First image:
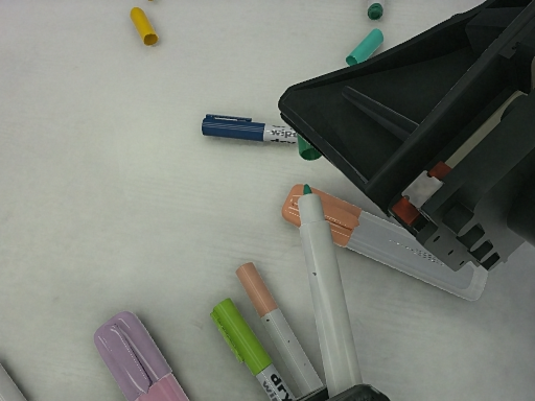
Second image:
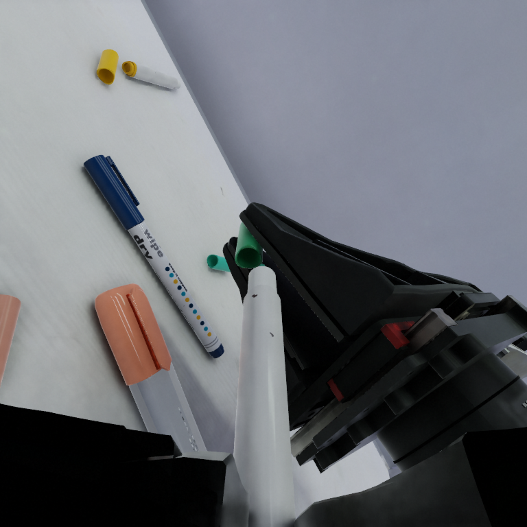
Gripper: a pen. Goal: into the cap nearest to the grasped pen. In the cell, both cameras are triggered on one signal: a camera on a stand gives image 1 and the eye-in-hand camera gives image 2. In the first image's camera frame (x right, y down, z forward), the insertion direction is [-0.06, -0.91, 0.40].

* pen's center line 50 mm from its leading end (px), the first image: [329, 308]

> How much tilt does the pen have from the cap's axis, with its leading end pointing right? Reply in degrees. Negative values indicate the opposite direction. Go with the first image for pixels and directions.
-4

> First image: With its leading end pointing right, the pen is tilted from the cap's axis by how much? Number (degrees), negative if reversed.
-4
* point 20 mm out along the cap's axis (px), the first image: [317, 194]
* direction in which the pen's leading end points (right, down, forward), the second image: [-0.01, -0.60, 0.80]
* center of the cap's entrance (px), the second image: [248, 258]

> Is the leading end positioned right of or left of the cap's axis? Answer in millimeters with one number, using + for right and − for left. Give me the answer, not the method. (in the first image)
-4.1

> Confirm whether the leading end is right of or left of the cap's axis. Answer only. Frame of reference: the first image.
left
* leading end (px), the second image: [262, 264]

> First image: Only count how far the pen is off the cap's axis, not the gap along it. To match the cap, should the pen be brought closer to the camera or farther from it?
Farther

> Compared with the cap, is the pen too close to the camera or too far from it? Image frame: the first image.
Too close

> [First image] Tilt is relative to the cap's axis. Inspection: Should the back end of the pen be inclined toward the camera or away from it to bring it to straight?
The back end should be inclined 2° toward the camera.

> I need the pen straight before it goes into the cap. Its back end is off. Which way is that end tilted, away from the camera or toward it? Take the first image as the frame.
Away from the camera.
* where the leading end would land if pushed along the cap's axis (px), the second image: [262, 239]
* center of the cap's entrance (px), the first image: [312, 154]
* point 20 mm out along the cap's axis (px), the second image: [246, 285]
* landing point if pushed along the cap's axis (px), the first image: [301, 143]
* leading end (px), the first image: [305, 184]
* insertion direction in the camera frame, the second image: [0.00, -0.53, 0.85]

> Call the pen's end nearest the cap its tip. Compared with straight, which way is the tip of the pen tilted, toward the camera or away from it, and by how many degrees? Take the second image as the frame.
Toward the camera, 5°

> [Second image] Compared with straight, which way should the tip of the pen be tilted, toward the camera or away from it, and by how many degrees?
Away from the camera, 5°
